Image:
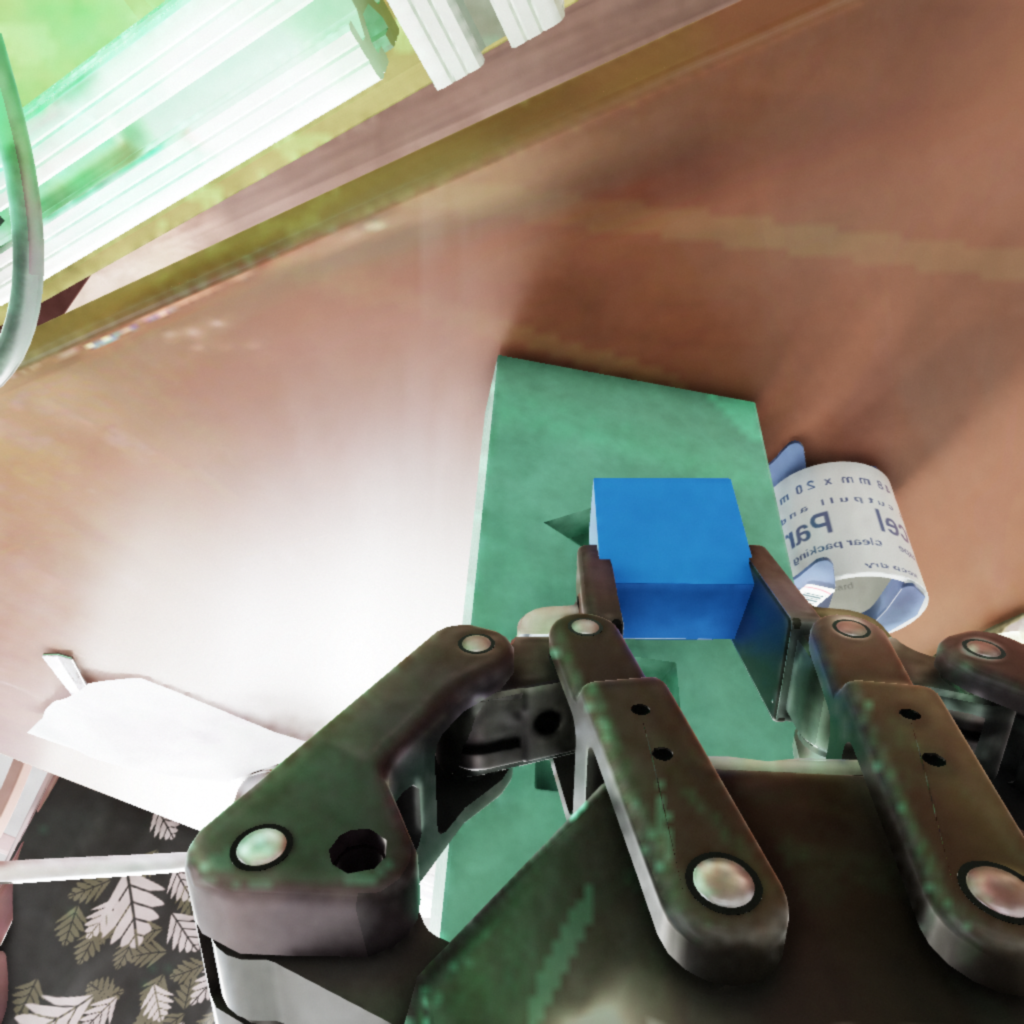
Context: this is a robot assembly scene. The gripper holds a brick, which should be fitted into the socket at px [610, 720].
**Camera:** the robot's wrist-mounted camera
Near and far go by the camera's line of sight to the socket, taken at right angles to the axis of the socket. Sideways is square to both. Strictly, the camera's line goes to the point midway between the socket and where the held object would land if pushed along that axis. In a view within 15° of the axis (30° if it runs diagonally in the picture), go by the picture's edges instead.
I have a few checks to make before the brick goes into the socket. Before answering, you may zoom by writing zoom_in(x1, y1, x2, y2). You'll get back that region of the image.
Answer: zoom_in(450, 450, 910, 910)
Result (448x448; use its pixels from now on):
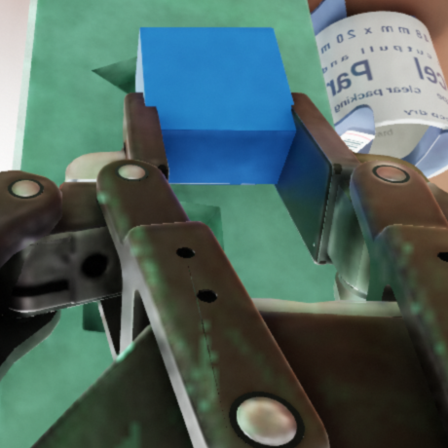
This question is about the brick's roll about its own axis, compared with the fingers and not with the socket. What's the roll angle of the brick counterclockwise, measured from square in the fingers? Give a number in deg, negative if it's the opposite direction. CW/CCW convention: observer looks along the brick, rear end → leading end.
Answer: 0
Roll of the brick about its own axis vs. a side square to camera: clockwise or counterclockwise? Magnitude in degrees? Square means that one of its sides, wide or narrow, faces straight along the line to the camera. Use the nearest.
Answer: counterclockwise, 15 degrees
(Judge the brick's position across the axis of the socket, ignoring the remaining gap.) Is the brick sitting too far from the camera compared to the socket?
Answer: Yes
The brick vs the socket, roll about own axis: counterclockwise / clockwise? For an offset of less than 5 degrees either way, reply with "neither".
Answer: neither
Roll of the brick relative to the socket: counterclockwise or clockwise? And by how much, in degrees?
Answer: counterclockwise, 1 degree
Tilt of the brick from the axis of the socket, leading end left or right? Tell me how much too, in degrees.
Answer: right, 14 degrees
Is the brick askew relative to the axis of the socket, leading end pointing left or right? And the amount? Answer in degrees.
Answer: right, 14 degrees
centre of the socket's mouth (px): [156, 263]
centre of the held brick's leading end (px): [201, 141]
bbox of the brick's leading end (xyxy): [143, 99, 267, 188]
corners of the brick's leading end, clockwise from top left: [143, 99], [249, 100], [267, 188], [149, 186]
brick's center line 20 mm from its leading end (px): [212, 86]
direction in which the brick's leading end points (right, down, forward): [0.02, 0.71, 0.71]
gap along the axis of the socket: 22.6 mm
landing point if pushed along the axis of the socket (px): [173, 183]
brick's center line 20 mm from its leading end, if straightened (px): [231, 96]
